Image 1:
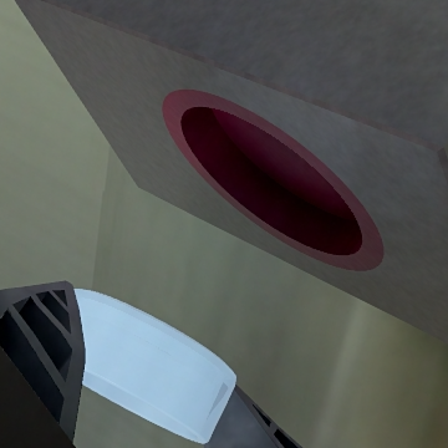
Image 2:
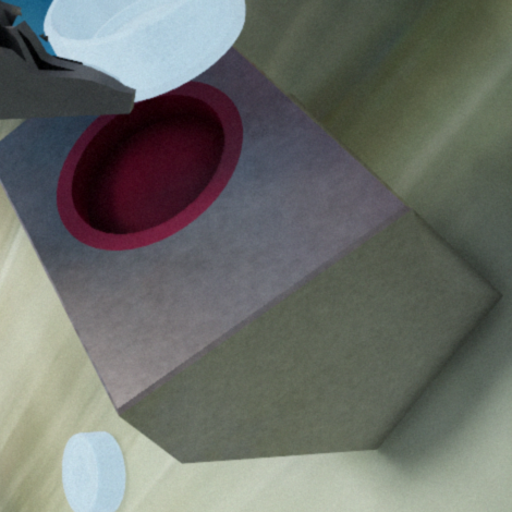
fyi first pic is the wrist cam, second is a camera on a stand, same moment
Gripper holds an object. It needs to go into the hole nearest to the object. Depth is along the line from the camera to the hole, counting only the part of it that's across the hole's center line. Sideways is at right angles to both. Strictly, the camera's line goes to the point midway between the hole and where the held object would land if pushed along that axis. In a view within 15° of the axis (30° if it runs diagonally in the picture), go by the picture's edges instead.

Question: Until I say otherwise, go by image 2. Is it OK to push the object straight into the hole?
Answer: Not yet. Swing the object's back end 7° left and 8° to the near side, pivoting on its leading end. Move the object 14.1 mm left and 8.3 mm to the far side. Then guide it straight in.
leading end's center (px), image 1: [154, 331]
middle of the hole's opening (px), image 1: [268, 183]
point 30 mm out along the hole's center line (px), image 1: [156, 325]
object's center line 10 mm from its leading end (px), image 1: [127, 384]
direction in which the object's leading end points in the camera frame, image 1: [0.47, -0.84, 0.27]
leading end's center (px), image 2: [158, 47]
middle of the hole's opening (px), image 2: [144, 162]
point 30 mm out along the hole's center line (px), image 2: [73, 64]
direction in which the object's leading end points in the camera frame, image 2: [0.42, 0.61, 0.68]
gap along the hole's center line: 28.0 mm
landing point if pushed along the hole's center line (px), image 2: [215, 146]
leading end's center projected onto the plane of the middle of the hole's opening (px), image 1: [251, 208]
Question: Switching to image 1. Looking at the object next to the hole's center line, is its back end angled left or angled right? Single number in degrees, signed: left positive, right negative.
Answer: -10
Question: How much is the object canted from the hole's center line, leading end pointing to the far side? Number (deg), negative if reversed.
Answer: -2
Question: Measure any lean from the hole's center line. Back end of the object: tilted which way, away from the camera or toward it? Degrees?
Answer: Away from the camera, 2°
